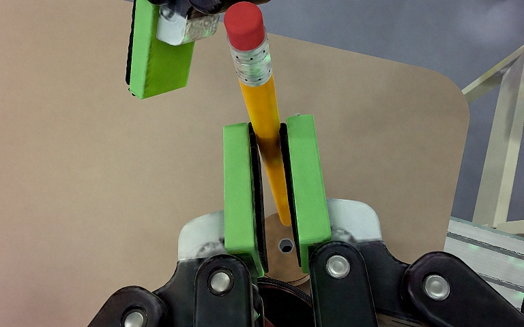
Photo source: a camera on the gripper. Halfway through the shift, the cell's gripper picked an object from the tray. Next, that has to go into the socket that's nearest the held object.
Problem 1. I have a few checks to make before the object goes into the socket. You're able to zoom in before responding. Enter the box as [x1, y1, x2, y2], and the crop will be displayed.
[270, 160, 370, 260]
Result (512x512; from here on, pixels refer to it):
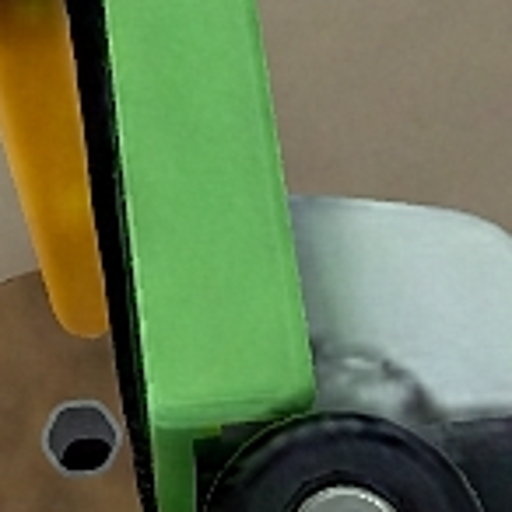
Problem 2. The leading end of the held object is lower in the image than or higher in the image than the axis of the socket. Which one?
higher
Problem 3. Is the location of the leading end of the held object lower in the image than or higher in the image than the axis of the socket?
higher
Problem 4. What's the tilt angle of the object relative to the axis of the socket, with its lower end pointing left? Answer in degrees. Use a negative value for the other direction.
0
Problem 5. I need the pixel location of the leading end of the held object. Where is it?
[94, 336]
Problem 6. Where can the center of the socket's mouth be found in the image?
[81, 438]
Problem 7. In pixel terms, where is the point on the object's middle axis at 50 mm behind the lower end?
[71, 234]
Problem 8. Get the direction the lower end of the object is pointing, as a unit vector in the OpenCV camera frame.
[0.10, 0.34, 0.93]
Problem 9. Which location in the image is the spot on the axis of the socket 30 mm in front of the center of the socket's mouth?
[70, 394]
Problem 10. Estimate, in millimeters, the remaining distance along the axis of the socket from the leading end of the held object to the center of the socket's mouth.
Hard to tell from nearly end-on: about 1 to 27 mm. A side view would settle it.
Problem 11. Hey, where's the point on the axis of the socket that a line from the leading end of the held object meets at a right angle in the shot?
[78, 426]
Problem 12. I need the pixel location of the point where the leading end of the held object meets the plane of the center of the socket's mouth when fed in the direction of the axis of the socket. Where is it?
[96, 350]
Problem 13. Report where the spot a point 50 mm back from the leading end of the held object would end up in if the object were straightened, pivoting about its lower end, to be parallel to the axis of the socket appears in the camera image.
[75, 230]
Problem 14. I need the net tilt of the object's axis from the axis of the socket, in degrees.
1°
